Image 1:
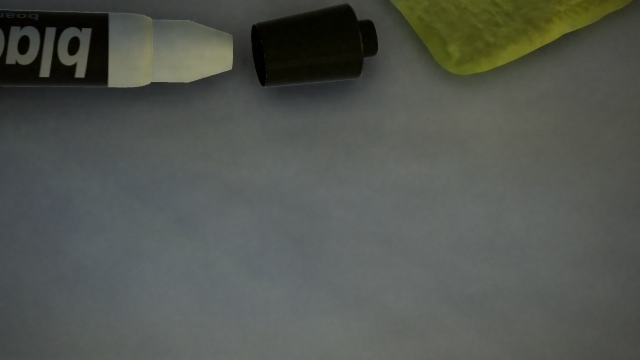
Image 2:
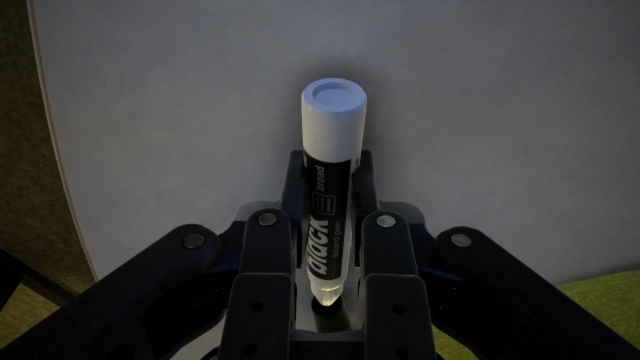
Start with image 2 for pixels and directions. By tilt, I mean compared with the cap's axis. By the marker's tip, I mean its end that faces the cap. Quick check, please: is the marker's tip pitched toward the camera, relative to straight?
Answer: No
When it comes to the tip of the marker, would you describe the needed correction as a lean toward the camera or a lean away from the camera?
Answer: Toward
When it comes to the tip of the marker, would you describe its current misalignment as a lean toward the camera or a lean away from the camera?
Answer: Away
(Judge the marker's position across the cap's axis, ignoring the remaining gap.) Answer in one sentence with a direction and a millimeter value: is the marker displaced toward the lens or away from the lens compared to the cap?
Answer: It is displaced 2 mm toward the lens.
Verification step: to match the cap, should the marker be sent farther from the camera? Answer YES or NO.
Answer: YES
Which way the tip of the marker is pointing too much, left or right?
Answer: It points too much to the left.
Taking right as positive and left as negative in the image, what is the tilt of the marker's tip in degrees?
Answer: -10°
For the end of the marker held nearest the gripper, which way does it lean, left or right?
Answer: right
